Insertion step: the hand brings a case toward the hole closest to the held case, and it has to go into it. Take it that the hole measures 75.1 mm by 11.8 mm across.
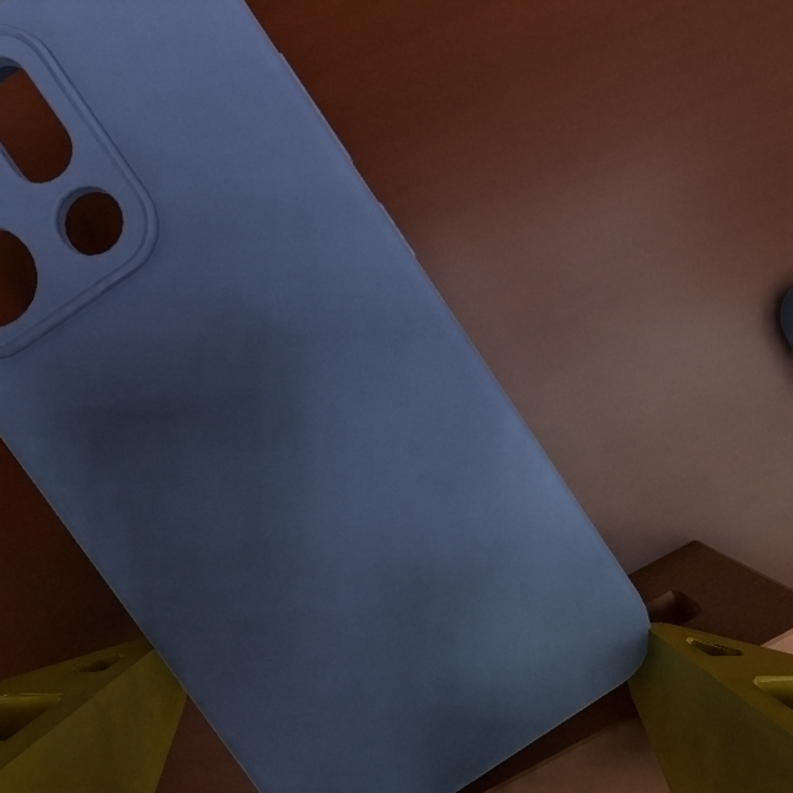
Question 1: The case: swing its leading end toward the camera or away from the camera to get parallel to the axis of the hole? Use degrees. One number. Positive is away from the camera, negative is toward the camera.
-1
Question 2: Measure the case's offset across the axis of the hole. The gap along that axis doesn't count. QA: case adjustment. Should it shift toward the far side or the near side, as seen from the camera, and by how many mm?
Far side, 24 mm
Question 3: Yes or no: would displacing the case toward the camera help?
No
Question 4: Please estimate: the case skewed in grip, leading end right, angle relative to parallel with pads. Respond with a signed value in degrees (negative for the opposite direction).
32
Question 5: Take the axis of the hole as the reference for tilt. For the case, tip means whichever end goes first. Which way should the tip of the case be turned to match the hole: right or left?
Left
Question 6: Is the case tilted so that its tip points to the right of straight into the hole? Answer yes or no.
yes
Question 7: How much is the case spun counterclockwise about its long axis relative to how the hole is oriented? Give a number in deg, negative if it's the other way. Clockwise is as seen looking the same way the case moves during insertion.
-1
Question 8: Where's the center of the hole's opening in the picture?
[549, 674]
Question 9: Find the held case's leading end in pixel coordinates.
[493, 749]
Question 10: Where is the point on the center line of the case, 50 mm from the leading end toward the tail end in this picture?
[336, 522]
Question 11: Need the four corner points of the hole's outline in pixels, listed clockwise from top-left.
[407, 730], [676, 587], [708, 610], [409, 769]
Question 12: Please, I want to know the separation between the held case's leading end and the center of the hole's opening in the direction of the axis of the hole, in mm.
11 mm
